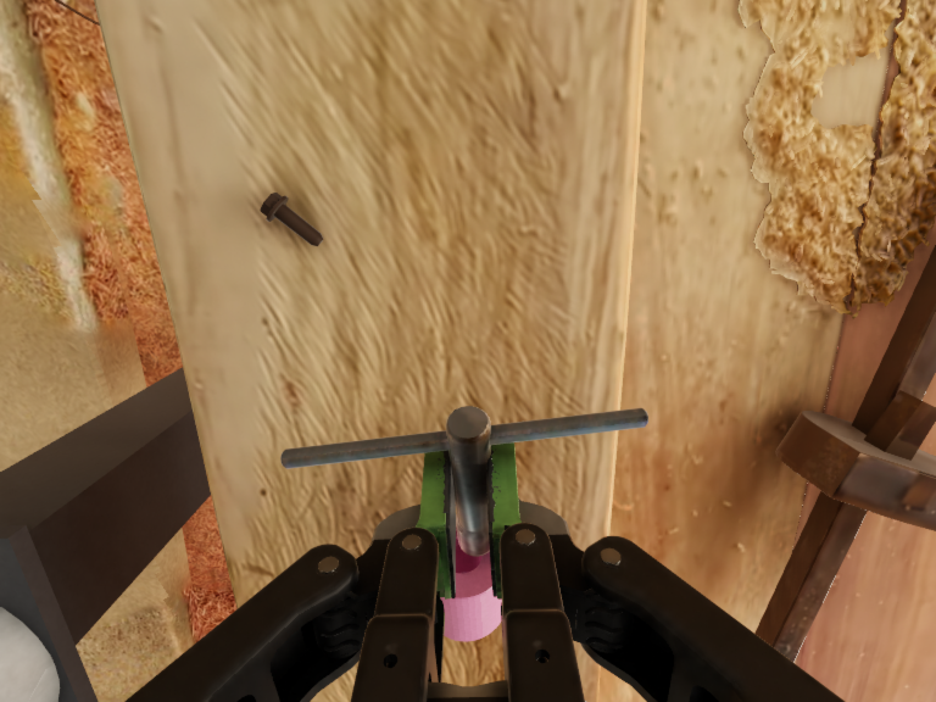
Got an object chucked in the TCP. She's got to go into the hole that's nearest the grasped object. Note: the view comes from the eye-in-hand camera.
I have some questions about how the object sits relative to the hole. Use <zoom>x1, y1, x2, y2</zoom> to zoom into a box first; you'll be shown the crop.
<zoom>360, 390, 580, 610</zoom>
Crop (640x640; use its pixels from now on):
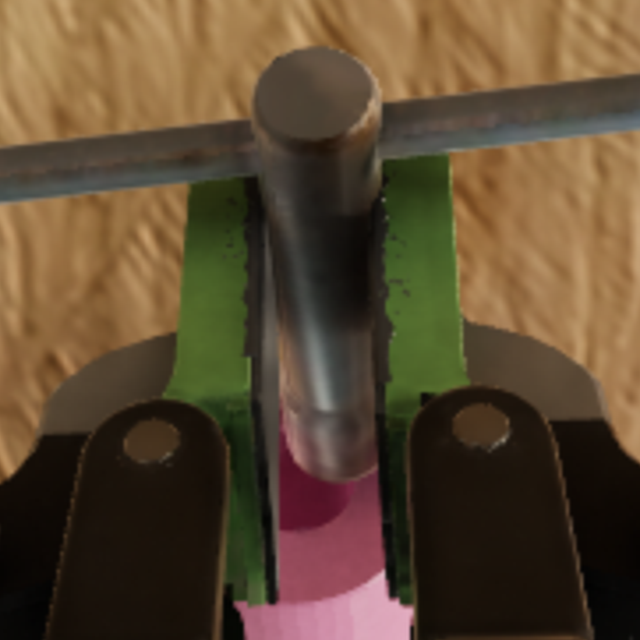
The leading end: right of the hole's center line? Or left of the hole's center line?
right
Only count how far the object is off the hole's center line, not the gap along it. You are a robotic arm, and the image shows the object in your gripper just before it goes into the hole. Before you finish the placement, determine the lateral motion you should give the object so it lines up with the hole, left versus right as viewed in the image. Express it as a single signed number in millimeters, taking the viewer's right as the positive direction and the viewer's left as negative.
-6.1 mm
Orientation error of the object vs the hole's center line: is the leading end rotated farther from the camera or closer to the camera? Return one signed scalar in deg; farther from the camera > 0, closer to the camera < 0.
12
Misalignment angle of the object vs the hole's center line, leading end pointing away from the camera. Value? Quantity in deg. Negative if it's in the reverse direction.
12
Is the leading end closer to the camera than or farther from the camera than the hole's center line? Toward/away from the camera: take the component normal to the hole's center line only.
farther
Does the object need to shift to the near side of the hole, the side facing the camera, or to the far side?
near
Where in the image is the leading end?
(339, 432)
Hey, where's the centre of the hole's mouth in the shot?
(297, 478)
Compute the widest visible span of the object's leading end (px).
107
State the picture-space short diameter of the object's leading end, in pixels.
105
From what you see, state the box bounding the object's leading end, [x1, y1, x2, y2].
[286, 381, 392, 486]
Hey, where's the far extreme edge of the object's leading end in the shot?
(334, 381)
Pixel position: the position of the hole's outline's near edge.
(301, 532)
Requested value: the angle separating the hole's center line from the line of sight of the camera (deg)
34
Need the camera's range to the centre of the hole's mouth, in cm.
20.4 cm
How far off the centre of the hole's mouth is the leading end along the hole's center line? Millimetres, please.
3.0 mm
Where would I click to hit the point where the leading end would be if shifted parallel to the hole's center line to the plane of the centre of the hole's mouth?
(340, 445)
